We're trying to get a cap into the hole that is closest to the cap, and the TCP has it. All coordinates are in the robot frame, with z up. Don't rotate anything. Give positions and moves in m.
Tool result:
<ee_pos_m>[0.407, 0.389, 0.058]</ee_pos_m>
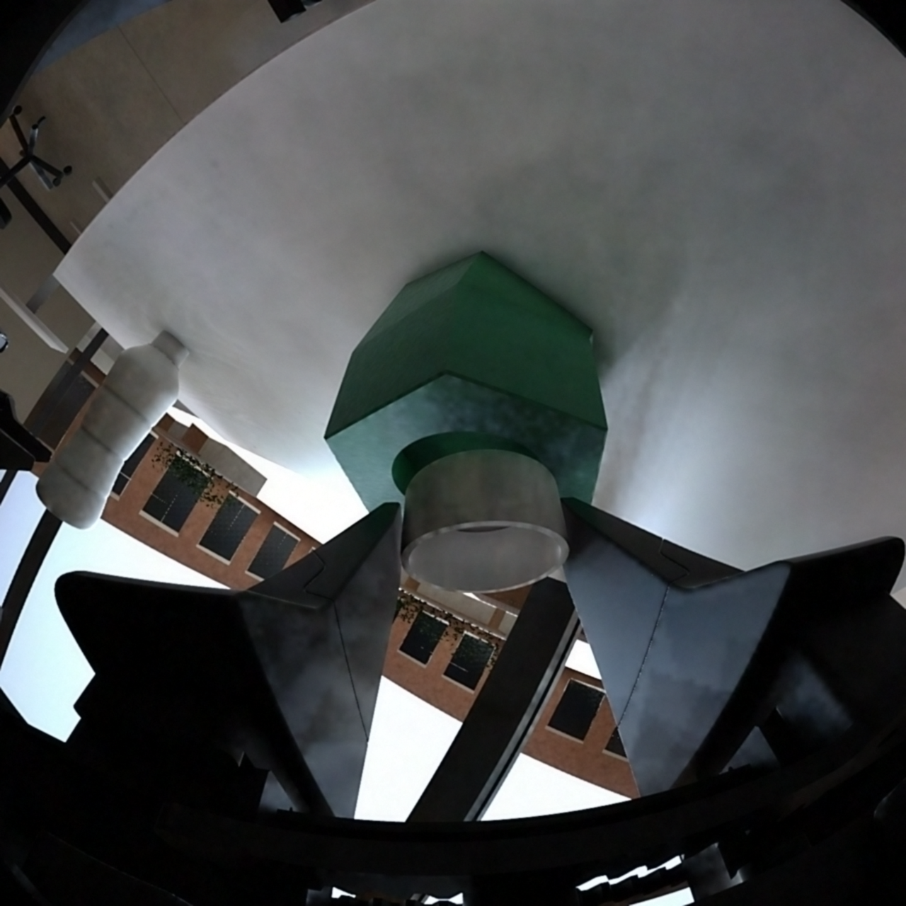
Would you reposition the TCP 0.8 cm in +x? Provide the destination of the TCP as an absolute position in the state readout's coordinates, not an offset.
[0.415, 0.389, 0.058]
